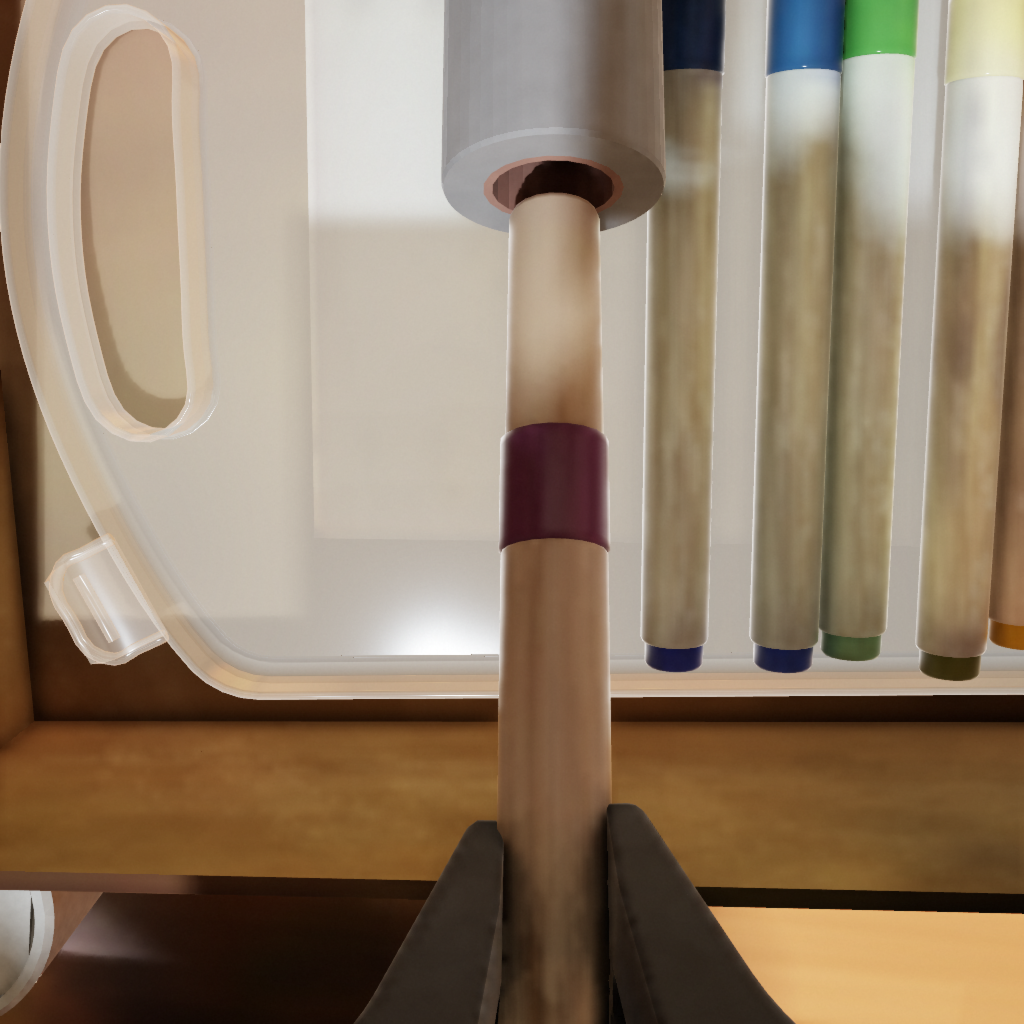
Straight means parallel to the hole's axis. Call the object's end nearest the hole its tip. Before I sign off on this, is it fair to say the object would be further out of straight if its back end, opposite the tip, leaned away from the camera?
No
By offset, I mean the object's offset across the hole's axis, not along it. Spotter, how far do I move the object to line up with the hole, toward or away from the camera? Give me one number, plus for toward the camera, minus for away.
-1 mm
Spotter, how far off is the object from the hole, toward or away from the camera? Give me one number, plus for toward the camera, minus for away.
+1 mm
